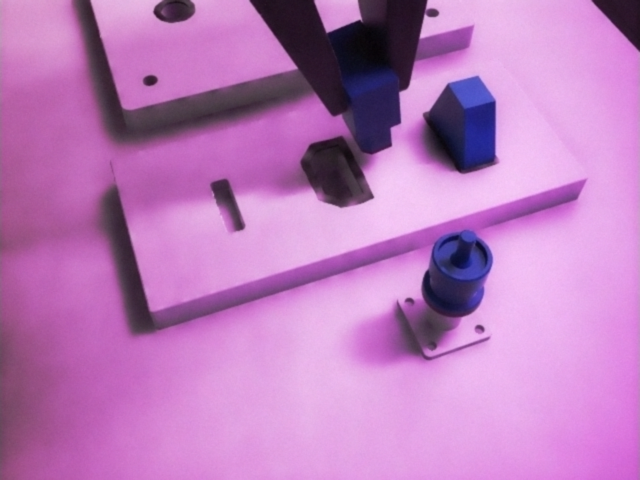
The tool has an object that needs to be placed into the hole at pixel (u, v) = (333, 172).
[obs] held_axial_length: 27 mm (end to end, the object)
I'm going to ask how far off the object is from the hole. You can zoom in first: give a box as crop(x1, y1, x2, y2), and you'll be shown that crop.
crop(240, 0, 490, 250)
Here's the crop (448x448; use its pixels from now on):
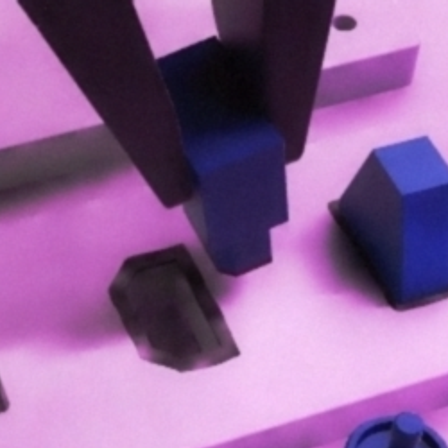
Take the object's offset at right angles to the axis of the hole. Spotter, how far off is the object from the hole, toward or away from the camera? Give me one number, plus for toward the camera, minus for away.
-10.7 mm
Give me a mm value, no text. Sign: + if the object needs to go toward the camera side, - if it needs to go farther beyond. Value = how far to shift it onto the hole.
10.7
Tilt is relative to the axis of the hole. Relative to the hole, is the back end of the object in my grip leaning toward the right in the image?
No
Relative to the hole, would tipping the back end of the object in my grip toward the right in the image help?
Yes
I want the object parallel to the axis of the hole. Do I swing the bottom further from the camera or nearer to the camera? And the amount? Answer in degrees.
Nearer, 6 deg
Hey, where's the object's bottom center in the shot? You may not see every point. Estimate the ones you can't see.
x=224, y=231
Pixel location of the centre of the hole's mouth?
x=168, y=309
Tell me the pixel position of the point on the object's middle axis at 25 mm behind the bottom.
x=208, y=112
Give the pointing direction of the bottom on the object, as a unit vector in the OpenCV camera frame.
[0.14, 0.48, 0.87]
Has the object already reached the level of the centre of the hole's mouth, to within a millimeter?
No
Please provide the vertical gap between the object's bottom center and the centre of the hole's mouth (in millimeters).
5.7 mm
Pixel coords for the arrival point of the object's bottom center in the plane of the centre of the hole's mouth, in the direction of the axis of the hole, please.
x=222, y=258
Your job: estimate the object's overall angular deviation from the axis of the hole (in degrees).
10 deg
